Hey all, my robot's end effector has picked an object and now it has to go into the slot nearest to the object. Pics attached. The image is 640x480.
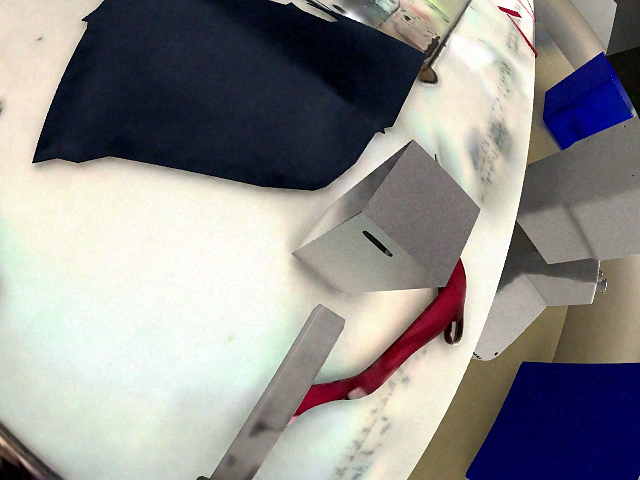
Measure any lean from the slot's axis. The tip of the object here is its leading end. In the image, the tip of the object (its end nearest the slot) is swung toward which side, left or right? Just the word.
left

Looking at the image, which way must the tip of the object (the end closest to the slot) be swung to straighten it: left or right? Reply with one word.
right

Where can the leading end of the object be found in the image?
(332, 312)

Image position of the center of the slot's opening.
(377, 243)

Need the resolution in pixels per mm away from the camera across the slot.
1.3

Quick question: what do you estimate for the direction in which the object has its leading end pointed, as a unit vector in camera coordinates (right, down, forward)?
[0.49, -0.79, 0.36]

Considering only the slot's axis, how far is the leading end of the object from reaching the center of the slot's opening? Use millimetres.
26.7 mm

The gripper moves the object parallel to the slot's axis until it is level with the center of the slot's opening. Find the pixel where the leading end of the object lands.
(377, 245)

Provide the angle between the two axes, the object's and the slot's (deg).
5.4
